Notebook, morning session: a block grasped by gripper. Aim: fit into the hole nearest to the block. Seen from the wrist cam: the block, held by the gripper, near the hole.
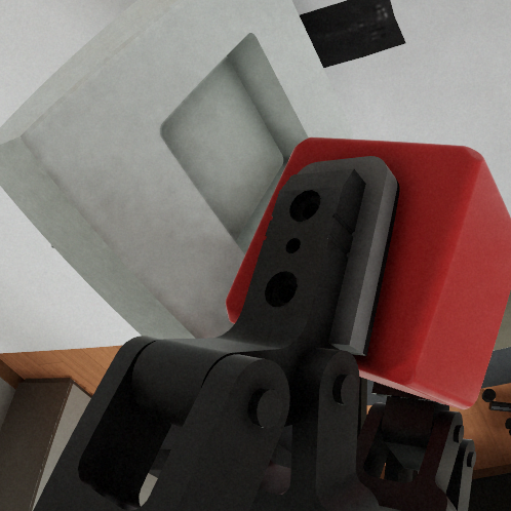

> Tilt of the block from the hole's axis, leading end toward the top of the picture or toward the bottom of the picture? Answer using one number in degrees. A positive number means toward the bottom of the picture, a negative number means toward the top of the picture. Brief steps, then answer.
Leading end at [310, 259]
30 mm back along its center line: [410, 282]
If it were straight, that would be at [417, 260]
The difference has a component of 19.5 px toward the bottom of the picture
At about 4.21 px/mm, that's 19.5 / 4.21 = 4.6 mm
Its tail end leans asin(4.6 / 30) = 9° that way, so its leading end points toward the top of the picture
So: -9
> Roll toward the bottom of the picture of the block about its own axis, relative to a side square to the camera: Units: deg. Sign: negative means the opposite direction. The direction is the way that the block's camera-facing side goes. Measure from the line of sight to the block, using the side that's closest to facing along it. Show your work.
Across its leading end, its midline runs from [276, 342] to [342, 182]
Square to the camera, that would run from [290, 345] to [331, 173]
So it's rolled about 15° toward the top of the picture
So: -15
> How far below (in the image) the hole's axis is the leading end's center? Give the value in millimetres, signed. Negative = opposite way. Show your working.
Leading end at [310, 259], hole at [252, 145]
Gap along the axis ≈ 23.1 mm
Pushed straight in, it lands at [244, 258]
Its miss has a component of 112.4 px toward the bottom of the picture
Scale that way ≈ 3.4 px/mm
Offset = 112.4 / 3.4 = 33.1 mm
So: 33.1
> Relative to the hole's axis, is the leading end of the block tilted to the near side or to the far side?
Far side
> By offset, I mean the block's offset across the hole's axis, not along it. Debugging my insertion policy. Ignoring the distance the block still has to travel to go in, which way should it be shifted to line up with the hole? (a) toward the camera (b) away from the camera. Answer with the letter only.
b
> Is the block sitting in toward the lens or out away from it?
in
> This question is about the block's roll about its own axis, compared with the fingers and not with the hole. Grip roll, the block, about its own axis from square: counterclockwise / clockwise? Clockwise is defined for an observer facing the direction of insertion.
Counterclockwise
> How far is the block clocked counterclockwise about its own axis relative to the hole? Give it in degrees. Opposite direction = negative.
17
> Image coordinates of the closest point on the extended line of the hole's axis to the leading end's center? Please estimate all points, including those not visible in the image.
[316, 136]
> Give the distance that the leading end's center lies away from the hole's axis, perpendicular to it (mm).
33.7 mm
